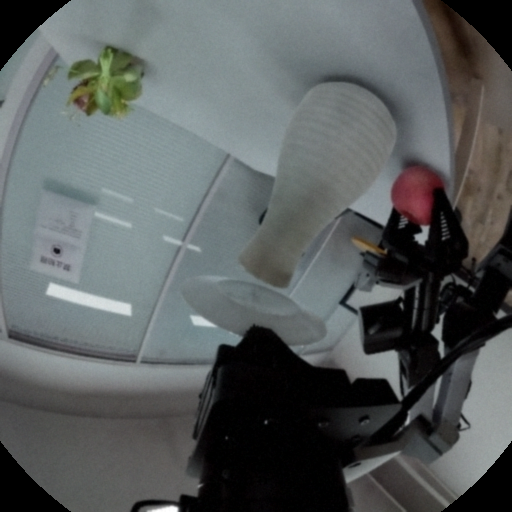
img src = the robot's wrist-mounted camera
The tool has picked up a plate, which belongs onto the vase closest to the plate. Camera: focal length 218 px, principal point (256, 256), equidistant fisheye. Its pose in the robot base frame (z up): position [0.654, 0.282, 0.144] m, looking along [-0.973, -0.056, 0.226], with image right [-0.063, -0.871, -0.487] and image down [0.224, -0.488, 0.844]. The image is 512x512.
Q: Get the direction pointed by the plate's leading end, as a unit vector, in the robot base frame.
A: [-0.12, 0.21, -0.97]

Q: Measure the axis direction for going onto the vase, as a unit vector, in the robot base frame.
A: [0.00, 0.00, -1.00]

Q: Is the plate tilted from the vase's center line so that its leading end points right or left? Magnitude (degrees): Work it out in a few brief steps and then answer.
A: Leading end at (258, 295)
10 mm back along its center line: (255, 304)
If it were straight, that would be at (253, 302)
The difference has a component of 2.2 px right
At about 0.96 px/mm, that's 2.2 / 0.96 = 2.3 mm
Its back end leans asin(2.3 / 10) = 13° that way, so its leading end points left
So: 13° left

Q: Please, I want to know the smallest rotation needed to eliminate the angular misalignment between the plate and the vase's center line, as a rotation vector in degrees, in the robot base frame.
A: [-12, -7, 0]

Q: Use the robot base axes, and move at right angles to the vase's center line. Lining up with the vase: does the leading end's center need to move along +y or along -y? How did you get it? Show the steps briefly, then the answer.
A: Move right ≈ -9.0 mm, along [0.14, -0.99, 0.00]
Move farther from the camera ≈ -1.1 mm, along [-0.99, -0.14, 0.00]
y: -9.0 × -0.99 + -1.1 × -0.14 = 9.1 mm
So: +y

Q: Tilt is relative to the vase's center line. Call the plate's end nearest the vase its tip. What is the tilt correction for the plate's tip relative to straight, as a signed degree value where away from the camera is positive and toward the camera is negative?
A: -5°

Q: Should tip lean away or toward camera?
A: toward

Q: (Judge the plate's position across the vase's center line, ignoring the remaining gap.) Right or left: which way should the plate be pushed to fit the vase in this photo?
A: It should be pushed to the left.

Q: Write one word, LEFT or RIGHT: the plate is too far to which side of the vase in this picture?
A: RIGHT

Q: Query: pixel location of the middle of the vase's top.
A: (262, 271)

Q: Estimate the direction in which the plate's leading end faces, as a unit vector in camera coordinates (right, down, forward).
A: [0.30, -0.95, -0.11]

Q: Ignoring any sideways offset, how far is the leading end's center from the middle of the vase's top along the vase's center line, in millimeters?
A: 24.6 mm

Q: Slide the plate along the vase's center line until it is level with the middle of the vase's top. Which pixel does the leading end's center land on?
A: (270, 275)

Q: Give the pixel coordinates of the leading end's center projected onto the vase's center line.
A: (250, 291)
